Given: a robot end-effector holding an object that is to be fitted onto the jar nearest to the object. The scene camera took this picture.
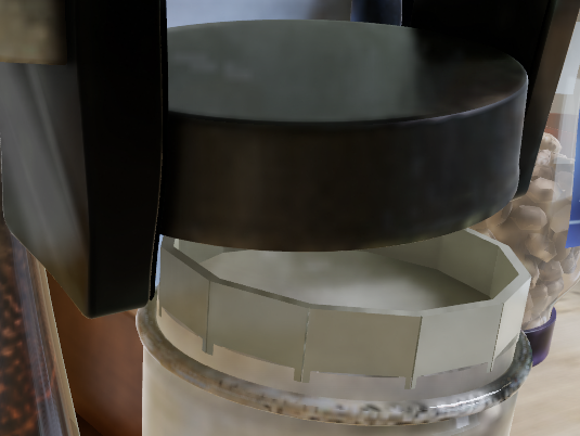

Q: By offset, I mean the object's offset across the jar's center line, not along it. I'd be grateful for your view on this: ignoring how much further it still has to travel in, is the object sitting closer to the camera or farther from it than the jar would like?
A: farther

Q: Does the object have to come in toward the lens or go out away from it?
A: in

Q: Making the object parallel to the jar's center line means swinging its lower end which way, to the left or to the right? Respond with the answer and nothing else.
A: Left

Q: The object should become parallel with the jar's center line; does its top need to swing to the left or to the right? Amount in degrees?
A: Right, 6°

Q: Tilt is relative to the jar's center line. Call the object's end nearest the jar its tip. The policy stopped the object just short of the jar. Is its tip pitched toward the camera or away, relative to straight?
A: Its tip is pitched away from the camera.

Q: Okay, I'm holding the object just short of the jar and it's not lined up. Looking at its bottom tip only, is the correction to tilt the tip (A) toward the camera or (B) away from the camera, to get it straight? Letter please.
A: A

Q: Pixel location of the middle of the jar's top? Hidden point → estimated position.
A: (346, 245)

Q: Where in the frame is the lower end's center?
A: (301, 169)

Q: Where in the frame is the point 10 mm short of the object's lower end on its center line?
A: (300, 81)

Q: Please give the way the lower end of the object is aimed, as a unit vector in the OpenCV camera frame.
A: [-0.02, 0.85, 0.53]

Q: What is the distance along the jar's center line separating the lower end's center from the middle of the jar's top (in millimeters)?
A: 8 mm

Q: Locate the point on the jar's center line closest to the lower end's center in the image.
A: (354, 178)

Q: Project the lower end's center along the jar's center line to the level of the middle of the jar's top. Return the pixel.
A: (295, 236)

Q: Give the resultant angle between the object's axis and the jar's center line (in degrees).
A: 8°
